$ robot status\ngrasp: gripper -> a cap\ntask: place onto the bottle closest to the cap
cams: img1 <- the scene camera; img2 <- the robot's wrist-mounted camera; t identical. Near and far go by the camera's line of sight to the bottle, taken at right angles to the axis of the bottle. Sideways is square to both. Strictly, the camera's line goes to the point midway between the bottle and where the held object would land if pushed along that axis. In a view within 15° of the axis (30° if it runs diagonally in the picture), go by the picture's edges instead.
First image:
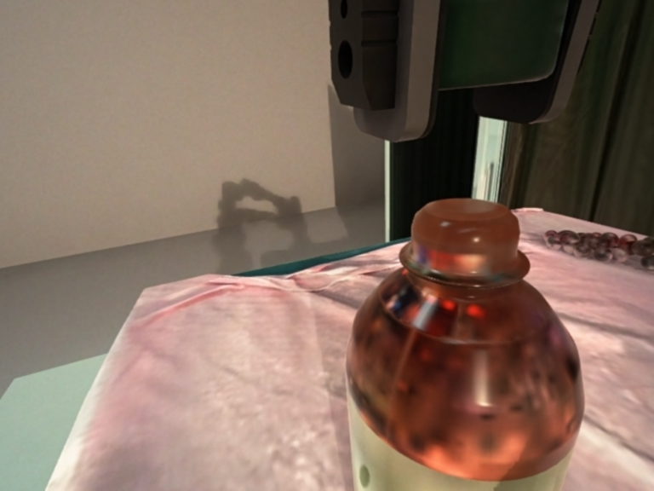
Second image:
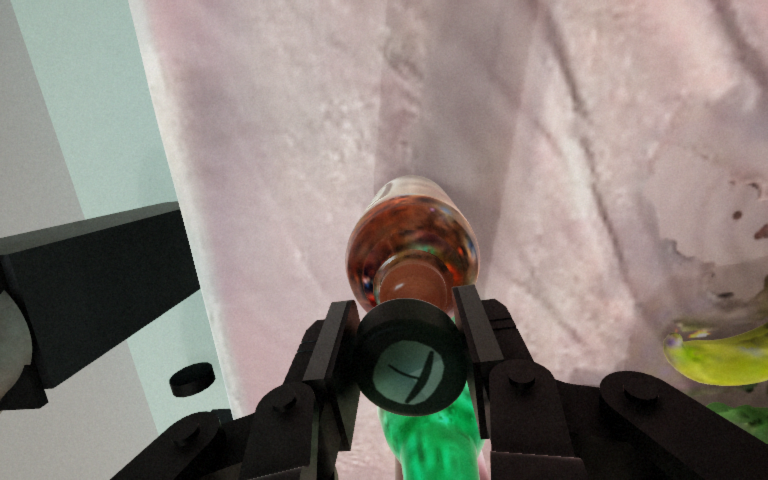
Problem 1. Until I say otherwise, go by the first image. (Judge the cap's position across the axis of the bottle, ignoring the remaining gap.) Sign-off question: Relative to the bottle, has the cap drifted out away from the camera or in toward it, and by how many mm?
In toward the camera, 1.7 mm

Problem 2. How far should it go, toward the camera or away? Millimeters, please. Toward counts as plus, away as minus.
-1.7 mm

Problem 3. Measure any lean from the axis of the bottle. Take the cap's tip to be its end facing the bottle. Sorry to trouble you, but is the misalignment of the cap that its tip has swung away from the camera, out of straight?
Yes

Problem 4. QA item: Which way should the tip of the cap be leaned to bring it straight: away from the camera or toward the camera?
The tip should be leaned 3° toward the camera.

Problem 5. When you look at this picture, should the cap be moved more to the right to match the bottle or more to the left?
right

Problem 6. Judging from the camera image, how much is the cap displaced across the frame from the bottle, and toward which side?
1.5 mm toward the left

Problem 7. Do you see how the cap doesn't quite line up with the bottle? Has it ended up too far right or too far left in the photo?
It's ended up too far left.
